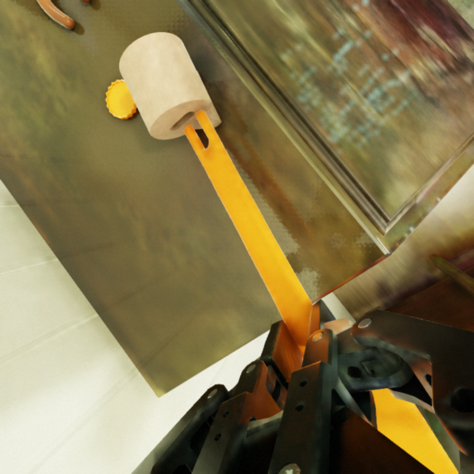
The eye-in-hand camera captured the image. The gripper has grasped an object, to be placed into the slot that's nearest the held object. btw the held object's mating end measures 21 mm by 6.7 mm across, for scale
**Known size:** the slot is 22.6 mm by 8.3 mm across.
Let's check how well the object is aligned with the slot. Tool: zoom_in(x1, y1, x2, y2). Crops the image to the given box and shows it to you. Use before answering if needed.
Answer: zoom_in(130, 90, 280, 240)
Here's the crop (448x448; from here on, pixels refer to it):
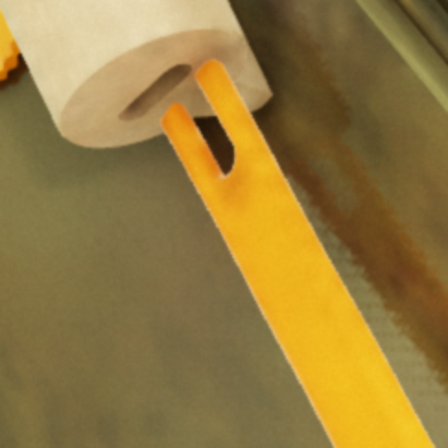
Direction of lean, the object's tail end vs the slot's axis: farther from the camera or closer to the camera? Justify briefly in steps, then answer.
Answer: If it were straight, the object would be seen about 67° from end-on
It's seen about 52° from end-on
Its tail end leans 67 - 52 = 15° closer to the camera, so its leading end points farther from the camera
Final answer: Closer
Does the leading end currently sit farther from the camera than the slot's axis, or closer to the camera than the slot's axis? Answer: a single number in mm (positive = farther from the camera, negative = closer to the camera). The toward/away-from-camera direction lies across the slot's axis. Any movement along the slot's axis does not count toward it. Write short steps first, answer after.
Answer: Leading end at (188, 90), slot at (155, 93)
Gap along the axis ≈ 3.5 mm
Pushed straight in, it lands at (182, 76)
Its miss has a component of 3.6 px closer to the camera
Scale that way ≈ 1.91 px/mm
Offset = 3.6 / 1.91 = 1.9 mm
Final answer: -1.9
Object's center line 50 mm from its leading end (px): (285, 264)
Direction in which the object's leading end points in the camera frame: [-0.45, -0.85, 0.25]
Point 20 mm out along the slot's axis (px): (192, 171)
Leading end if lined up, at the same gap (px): (161, 107)
